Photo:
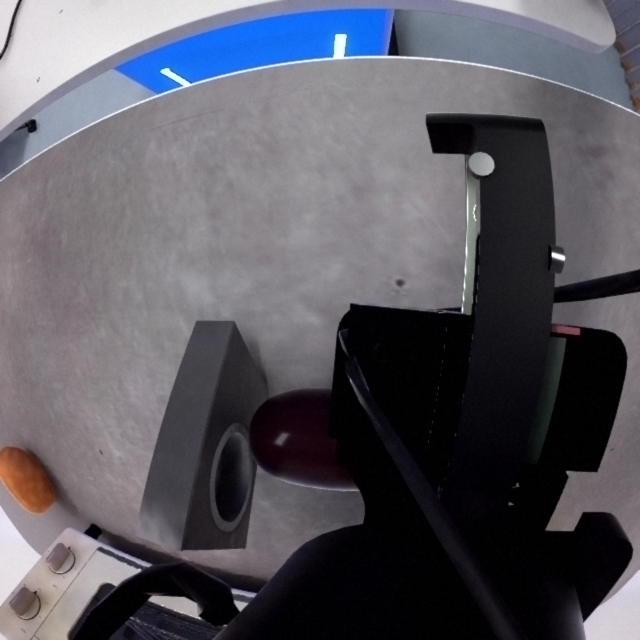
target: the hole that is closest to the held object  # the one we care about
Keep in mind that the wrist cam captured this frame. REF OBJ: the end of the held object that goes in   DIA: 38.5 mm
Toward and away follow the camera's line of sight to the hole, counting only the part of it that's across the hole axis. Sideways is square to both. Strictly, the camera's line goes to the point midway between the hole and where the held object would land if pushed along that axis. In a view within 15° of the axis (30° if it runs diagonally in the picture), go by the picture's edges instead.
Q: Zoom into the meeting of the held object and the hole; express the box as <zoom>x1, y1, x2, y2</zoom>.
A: <zoom>70, 280, 400, 610</zoom>
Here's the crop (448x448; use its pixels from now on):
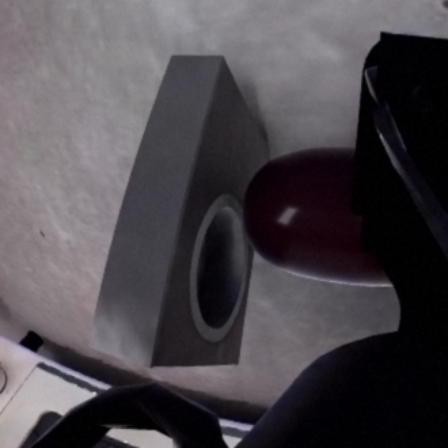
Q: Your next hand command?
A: Tilt the held object's rear end 4° toward the top of the picture, pivoting on its leading end. Move the held object 21.8 mm toward the bottom of the picture and 4.0 mm to the near side. Then push it straight in.
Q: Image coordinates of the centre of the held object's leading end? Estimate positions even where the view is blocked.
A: (245, 203)
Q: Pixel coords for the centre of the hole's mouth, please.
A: (223, 268)
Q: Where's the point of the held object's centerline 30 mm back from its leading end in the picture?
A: (338, 217)
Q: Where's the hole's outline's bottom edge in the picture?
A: (219, 329)
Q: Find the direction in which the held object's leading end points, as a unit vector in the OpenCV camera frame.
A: [-0.99, -0.08, 0.14]
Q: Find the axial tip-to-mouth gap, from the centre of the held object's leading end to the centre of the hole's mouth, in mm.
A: 4.1 mm
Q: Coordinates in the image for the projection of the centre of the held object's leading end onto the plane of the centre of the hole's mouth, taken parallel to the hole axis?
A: (234, 202)
